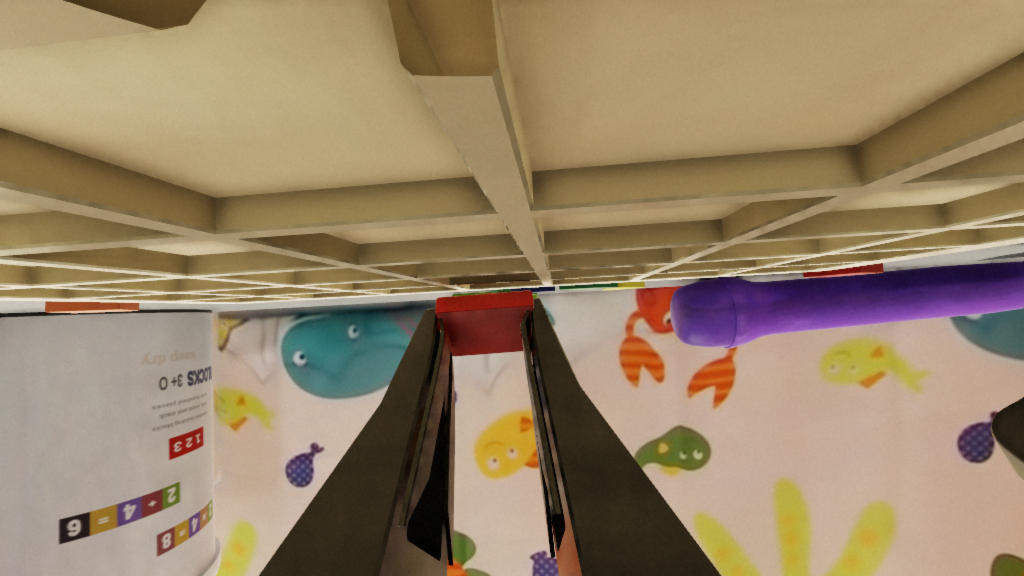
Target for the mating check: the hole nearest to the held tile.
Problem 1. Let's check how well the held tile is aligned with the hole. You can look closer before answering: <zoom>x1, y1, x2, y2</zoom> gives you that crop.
<zoom>370, 200, 610, 440</zoom>
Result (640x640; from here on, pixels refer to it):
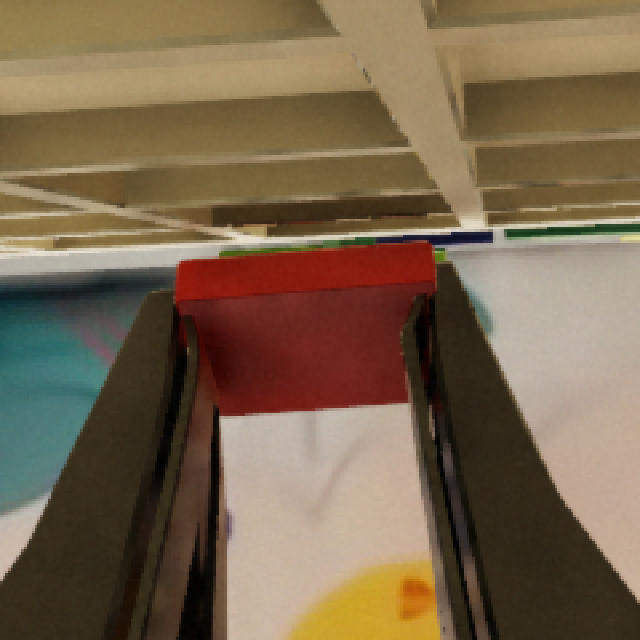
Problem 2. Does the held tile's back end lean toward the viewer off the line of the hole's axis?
Yes
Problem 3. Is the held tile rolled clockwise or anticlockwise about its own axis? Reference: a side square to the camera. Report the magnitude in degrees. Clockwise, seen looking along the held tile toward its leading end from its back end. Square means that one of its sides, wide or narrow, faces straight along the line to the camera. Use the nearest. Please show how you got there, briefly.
Across its leading end, its midline runs from (198, 324) to (436, 305)
Square to the camera, that would run from (197, 318) to (435, 311)
So it's rolled about 5° anticlockwise
Answer: Anticlockwise, 5 degrees
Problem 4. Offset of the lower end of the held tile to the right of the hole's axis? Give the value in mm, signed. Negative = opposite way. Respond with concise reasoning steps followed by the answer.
Leading end at (317, 315), hole at (311, 211)
Gap along the axis ≈ 10.2 mm
Pushed straight in, it lands at (312, 218)
Its miss has a component of 0.9 px to the right
Scale that way ≈ 9.83 px/mm
Offset = 0.9 / 9.83 = 0.1 mm
Answer: 0.1
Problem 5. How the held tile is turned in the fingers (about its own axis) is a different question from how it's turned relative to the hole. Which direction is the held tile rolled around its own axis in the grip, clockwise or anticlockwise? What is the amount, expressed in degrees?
Anticlockwise, 1 degree
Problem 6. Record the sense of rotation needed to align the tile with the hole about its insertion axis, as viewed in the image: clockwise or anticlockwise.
anticlockwise
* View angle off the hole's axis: 86 degrees
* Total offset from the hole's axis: 10.2 mm
